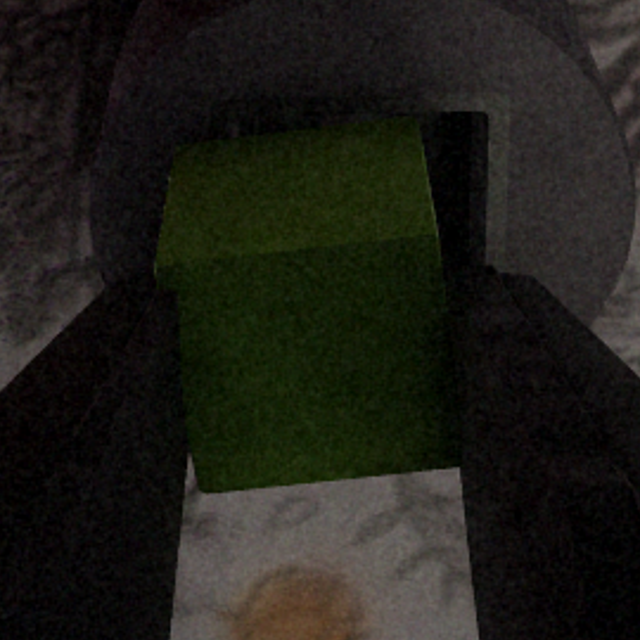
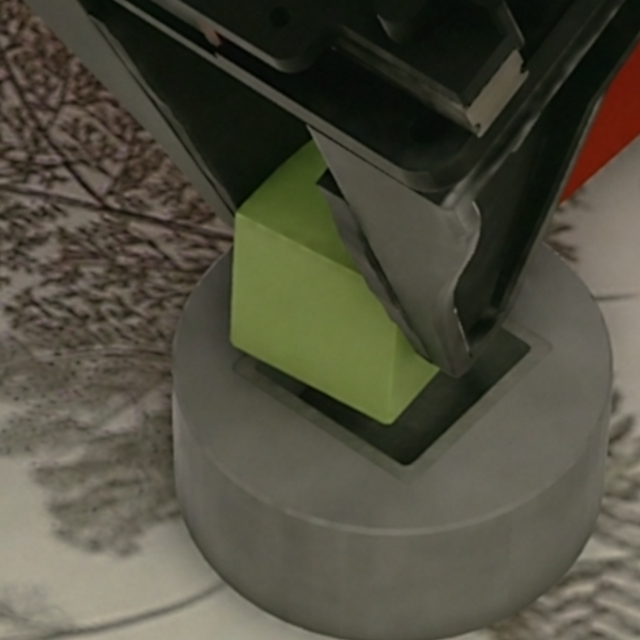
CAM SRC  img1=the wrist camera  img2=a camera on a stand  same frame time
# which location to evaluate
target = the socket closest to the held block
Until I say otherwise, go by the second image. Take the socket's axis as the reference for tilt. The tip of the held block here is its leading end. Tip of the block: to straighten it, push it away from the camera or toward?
Away
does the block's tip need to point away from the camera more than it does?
yes
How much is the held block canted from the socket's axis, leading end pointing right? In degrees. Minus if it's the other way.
-2
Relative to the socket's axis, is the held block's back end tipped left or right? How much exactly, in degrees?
Right, 2°
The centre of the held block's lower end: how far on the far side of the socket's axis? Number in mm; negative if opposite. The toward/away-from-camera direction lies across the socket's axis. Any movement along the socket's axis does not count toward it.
+3.2
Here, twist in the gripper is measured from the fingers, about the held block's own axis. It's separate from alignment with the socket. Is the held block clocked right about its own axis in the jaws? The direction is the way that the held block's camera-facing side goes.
Yes
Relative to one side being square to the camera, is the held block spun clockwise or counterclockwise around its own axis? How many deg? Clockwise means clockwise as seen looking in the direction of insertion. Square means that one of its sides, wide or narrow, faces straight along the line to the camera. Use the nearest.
Clockwise, 30°
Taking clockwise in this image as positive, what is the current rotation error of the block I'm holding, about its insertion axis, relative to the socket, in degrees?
-6°
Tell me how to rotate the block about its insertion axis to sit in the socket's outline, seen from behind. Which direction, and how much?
Clockwise, 6 degrees
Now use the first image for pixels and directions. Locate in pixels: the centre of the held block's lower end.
[310, 234]
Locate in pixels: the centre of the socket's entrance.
[360, 224]
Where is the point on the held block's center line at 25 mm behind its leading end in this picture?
[313, 371]
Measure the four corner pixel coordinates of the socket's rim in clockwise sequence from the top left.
[230, 117], [489, 110], [483, 324], [241, 329]
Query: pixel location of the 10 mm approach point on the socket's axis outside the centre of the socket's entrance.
[365, 278]
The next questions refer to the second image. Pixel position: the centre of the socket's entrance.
[392, 357]
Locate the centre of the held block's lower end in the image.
[360, 329]
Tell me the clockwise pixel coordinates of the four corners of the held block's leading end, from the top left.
[333, 233], [493, 313], [389, 429], [227, 345]
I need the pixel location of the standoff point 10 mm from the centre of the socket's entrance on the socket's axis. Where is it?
[393, 307]
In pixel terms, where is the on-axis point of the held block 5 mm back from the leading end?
[362, 303]
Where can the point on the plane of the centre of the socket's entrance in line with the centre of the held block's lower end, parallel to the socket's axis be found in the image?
[360, 337]
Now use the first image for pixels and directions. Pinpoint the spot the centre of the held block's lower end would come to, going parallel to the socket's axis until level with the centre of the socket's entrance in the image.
[310, 226]
